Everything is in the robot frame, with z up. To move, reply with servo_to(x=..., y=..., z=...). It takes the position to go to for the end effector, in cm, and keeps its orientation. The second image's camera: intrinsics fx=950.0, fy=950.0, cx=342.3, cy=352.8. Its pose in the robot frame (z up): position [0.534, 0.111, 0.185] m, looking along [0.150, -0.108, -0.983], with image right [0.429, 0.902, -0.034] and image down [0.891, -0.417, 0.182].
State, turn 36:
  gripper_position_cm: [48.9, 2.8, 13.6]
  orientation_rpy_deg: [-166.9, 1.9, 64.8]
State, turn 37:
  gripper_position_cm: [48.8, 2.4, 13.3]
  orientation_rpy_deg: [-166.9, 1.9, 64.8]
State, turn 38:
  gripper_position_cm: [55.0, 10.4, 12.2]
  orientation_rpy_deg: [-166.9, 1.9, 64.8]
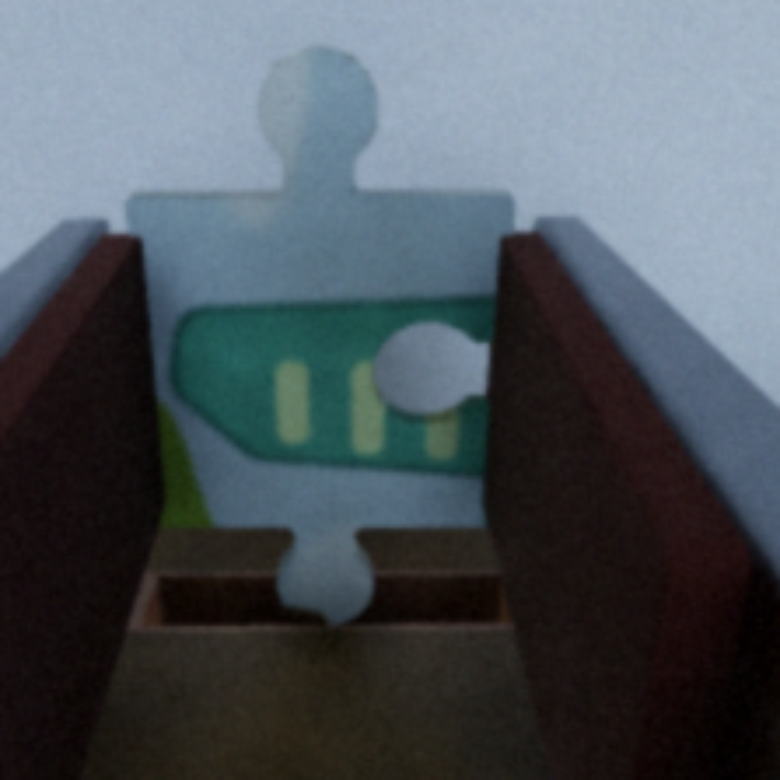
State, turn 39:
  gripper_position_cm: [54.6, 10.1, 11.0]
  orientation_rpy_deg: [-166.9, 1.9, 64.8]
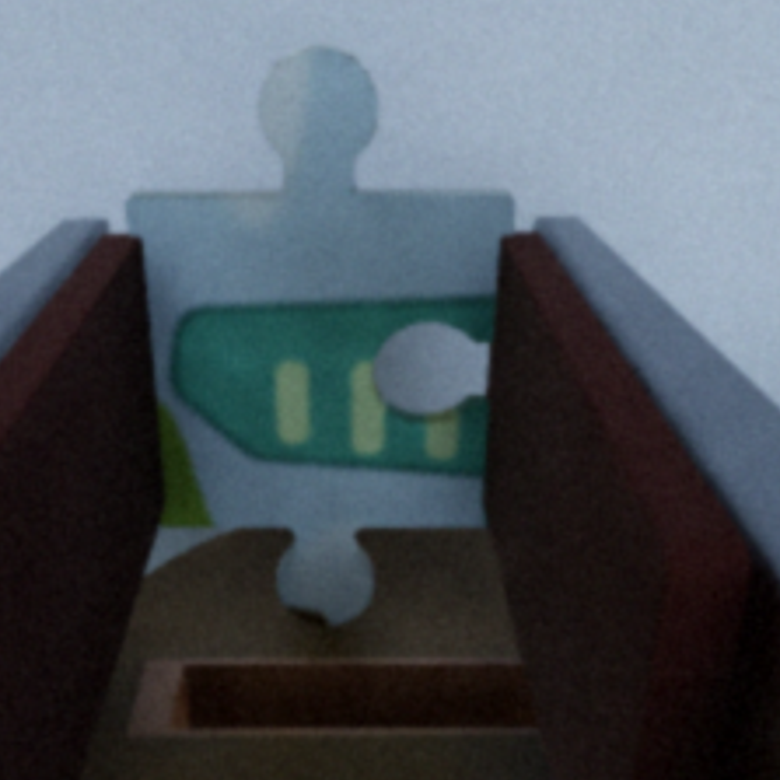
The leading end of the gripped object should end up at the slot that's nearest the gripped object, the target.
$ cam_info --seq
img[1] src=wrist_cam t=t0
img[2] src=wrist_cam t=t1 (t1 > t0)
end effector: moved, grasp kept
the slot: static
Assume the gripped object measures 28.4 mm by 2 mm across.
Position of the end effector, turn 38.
[55.0, 10.4, 12.2]
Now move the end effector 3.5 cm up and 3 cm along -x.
servo_to(x=51.6, y=10.1, z=14.5)
